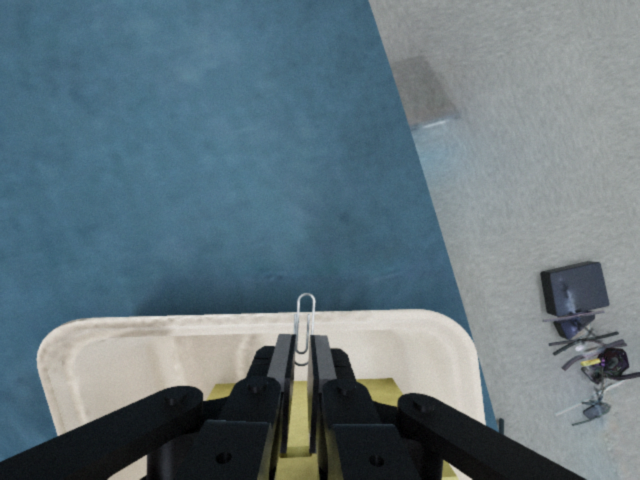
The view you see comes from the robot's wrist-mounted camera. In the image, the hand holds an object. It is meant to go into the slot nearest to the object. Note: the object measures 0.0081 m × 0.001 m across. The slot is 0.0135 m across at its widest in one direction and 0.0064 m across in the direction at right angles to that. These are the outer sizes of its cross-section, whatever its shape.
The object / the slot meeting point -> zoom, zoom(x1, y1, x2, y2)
zoom(200, 270, 410, 480)
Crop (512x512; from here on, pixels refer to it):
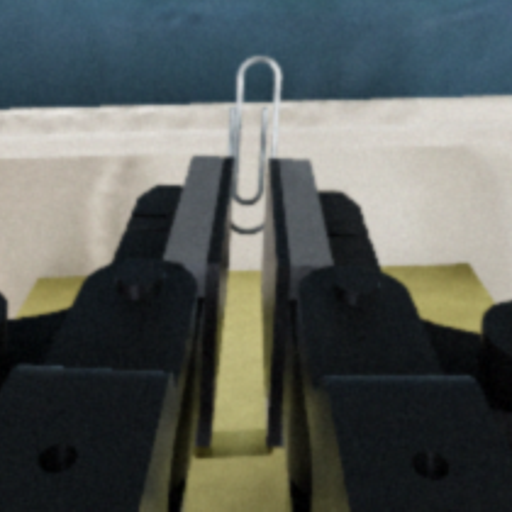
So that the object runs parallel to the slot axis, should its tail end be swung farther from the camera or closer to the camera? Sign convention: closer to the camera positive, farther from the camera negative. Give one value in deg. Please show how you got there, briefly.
If it were straight, the object would be seen about 68° from end-on
It's seen about 61° from end-on
Its tail end leans 68 - 61 = 7° closer to the camera, so its leading end points farther from the camera
Answer: -7
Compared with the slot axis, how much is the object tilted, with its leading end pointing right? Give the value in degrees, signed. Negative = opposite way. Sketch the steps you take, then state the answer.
Leading end at (247, 234)
30 mm back along its center line: (258, 56)
If it were straight, that would be at (246, 50)
The difference has a component of 11.6 px right
At about 6.25 px/mm, that's 11.6 / 6.25 = 1.9 mm
Its tail end leans asin(1.9 / 30) = 4° that way, so its leading end points left
Answer: -4
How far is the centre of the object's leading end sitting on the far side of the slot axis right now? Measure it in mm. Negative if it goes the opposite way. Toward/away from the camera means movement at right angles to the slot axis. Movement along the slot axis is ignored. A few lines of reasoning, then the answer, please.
Leading end at (247, 234), slot at (233, 443)
Gap along the axis ≈ 34.5 mm
Pushed straight in, it lands at (248, 444)
Its miss has a component of 2.0 px closer to the camera
Scale that way ≈ 4.14 px/mm
Offset = 2.0 / 4.14 = 0.5 mm
Answer: -0.5
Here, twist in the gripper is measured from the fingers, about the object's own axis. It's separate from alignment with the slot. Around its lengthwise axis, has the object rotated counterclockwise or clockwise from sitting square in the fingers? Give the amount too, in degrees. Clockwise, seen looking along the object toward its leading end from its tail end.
6° counterclockwise
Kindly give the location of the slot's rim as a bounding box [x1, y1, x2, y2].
[190, 428, 275, 459]
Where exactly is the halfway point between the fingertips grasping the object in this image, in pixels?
(247, 236)
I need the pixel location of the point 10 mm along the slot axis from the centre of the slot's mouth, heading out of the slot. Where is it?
(232, 382)
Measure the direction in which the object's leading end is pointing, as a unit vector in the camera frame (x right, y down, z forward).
[-0.06, 0.99, 0.13]
